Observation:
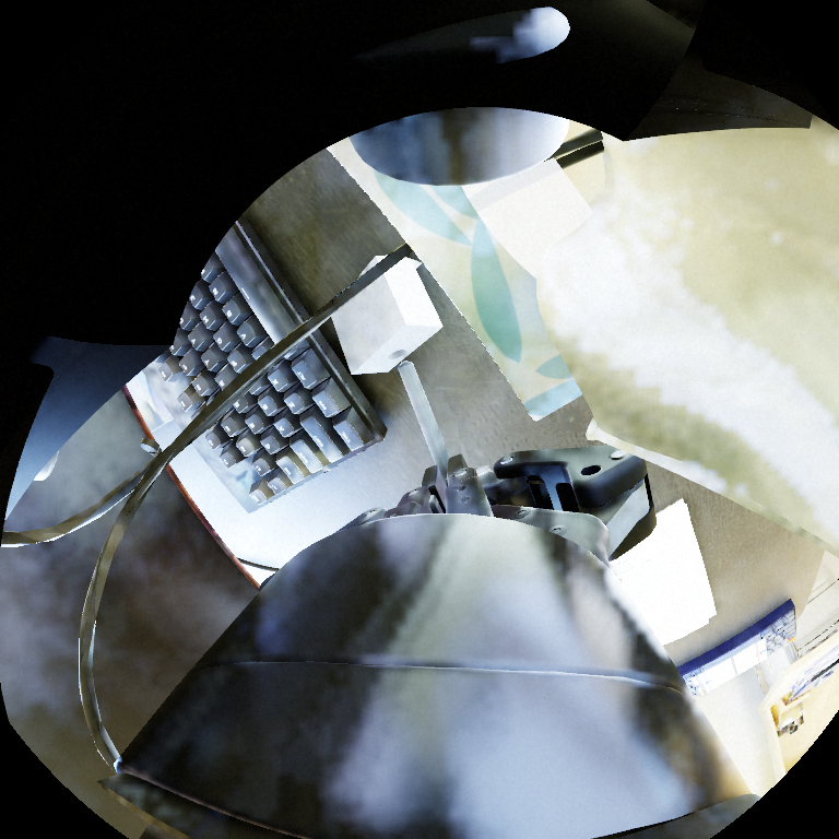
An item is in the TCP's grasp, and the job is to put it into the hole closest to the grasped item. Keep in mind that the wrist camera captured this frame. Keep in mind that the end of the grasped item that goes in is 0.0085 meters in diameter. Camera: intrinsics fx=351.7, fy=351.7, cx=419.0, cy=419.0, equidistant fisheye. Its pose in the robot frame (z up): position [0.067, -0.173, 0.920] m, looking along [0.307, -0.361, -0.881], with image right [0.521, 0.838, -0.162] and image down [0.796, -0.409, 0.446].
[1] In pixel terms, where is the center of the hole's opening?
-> (397, 354)

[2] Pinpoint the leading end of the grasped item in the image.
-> (403, 361)

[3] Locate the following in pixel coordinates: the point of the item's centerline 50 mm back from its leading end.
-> (437, 447)

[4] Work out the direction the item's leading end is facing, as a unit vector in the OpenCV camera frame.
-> [-0.36, -0.92, 0.17]

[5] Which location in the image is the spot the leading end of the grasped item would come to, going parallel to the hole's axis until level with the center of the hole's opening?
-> (402, 358)

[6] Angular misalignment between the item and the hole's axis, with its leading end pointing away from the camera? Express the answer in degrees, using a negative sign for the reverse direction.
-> 0

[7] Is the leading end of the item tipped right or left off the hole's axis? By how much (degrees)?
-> Right, 1°

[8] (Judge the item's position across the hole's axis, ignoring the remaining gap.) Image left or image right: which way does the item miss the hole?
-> Image right

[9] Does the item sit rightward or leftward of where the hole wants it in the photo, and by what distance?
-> Rightward, 1.7 mm

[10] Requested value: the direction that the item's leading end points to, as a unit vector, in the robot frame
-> [-0.87, 0.01, -0.50]

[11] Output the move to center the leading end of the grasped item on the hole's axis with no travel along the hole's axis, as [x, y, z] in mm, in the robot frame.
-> [-4.5, 1.6, 7.8]

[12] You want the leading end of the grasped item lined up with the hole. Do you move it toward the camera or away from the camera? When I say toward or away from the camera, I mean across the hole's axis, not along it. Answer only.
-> Toward

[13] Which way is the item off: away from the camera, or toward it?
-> away
